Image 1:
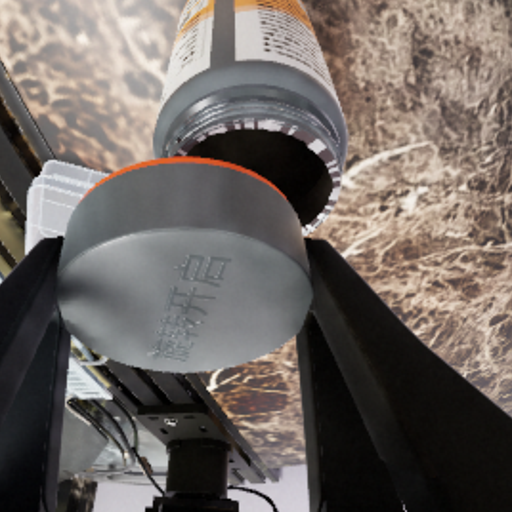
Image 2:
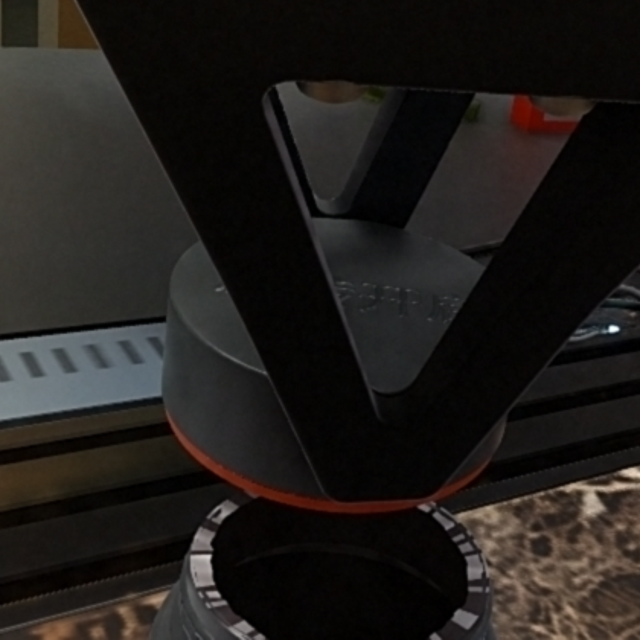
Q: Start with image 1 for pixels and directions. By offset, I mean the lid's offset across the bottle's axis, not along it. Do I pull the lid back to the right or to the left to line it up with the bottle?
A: right
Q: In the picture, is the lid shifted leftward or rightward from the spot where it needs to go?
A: It's shifted leftward.
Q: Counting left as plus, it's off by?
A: 15.2 mm
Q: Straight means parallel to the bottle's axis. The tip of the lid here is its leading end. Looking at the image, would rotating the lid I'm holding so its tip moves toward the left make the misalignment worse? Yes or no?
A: Yes
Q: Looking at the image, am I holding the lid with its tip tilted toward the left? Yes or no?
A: Yes
